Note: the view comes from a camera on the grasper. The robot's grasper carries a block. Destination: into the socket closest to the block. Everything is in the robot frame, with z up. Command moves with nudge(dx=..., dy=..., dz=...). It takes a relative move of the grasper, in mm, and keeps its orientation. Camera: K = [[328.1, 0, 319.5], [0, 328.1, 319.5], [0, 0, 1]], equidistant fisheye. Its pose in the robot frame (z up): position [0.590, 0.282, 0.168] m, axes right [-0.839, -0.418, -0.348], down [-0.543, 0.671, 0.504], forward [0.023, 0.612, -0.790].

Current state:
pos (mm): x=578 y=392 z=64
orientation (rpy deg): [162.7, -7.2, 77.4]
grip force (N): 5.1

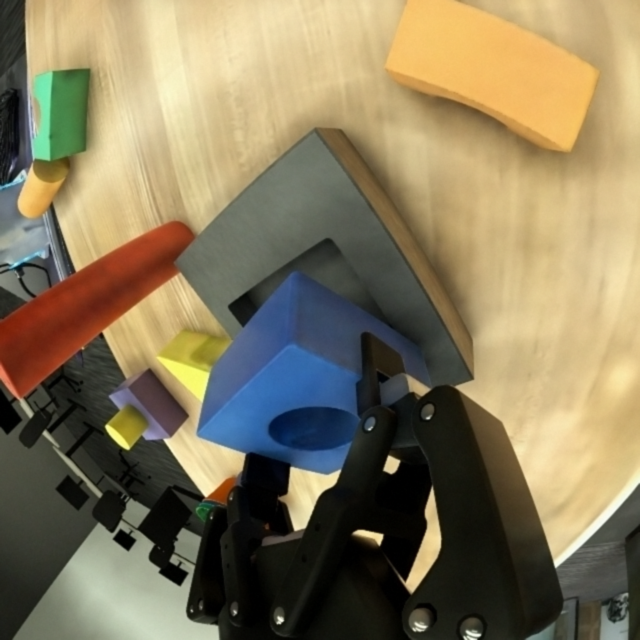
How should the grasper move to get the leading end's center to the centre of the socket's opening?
nudge(dx=6, dy=3, dz=-20)

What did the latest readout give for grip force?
5.1 N
